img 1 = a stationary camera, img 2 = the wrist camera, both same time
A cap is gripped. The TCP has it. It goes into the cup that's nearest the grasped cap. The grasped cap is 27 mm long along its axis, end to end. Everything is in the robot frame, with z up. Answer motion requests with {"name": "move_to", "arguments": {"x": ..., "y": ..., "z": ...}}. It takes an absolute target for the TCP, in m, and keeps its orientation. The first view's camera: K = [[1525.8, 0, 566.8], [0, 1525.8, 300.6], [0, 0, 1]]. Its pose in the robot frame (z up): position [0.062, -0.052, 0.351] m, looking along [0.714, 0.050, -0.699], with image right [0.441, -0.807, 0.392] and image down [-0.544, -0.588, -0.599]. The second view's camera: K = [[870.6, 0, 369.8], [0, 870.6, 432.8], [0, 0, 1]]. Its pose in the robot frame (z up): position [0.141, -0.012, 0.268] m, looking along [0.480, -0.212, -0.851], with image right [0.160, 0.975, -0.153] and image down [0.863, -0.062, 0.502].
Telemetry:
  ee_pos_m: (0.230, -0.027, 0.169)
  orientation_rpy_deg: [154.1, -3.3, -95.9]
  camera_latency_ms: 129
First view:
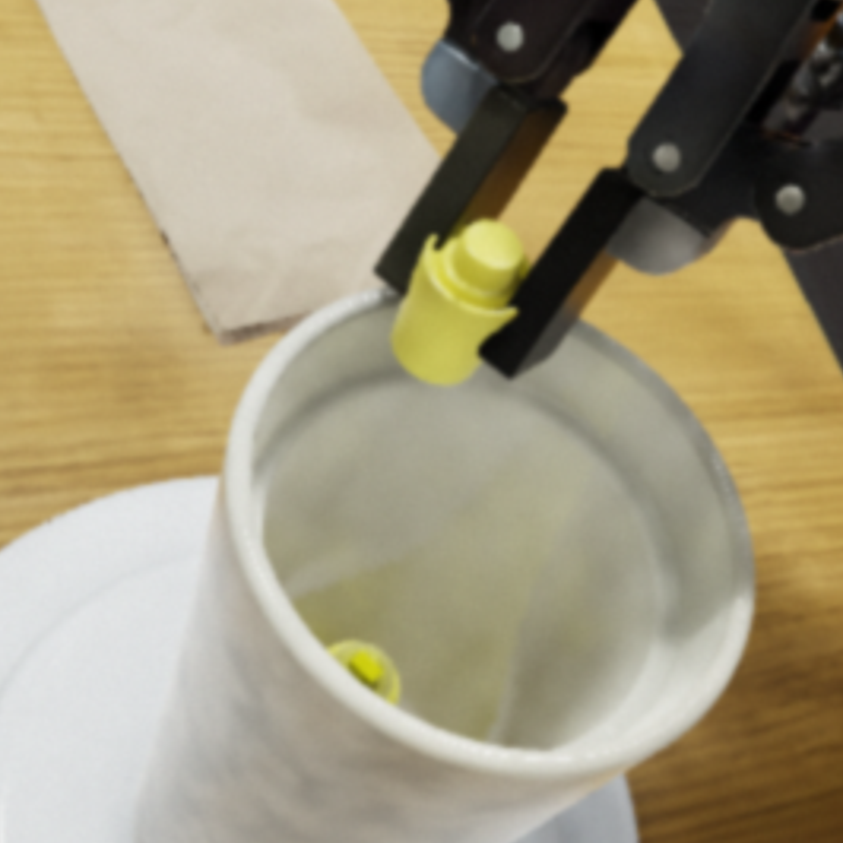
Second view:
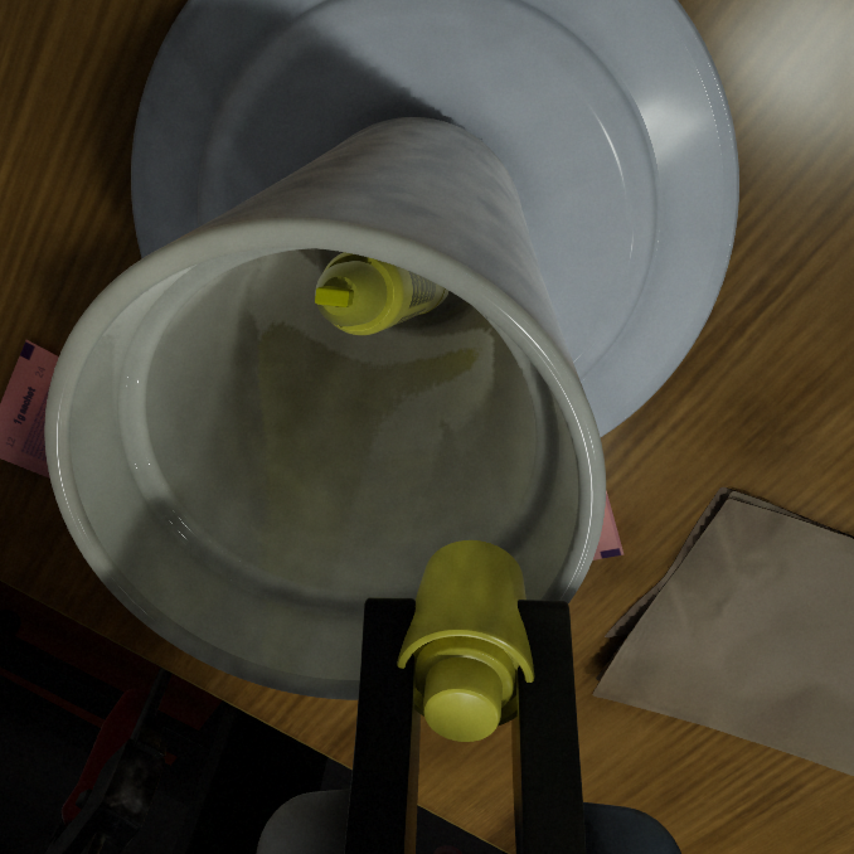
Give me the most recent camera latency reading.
129 ms

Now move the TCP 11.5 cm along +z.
{"name": "move_to", "arguments": {"x": 0.230, "y": -0.027, "z": 0.284}}
